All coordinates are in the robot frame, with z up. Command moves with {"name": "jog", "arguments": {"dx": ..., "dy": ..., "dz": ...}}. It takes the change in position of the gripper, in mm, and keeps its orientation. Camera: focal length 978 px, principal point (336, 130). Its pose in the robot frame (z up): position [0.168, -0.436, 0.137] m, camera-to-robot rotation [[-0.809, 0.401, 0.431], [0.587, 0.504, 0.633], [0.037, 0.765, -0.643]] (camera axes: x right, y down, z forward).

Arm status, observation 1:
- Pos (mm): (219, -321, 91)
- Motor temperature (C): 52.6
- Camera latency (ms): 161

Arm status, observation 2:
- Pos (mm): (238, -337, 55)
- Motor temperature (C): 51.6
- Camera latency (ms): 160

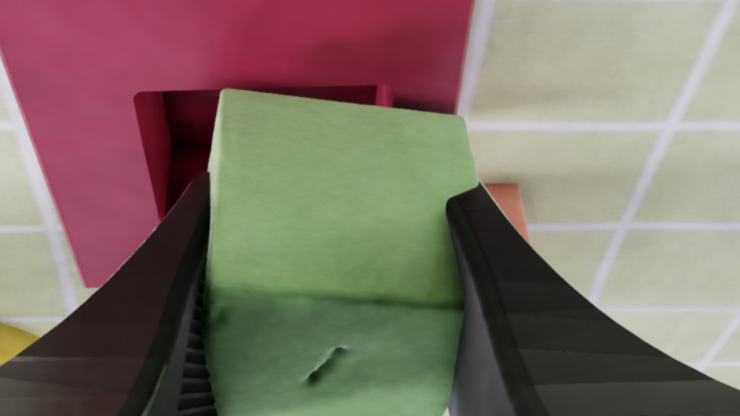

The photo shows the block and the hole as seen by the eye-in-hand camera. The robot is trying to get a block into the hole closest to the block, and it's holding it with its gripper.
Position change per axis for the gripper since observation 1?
(19, -16, -36)
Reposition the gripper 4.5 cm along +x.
{"name": "jog", "arguments": {"dx": 45, "dy": 0, "dz": 0}}
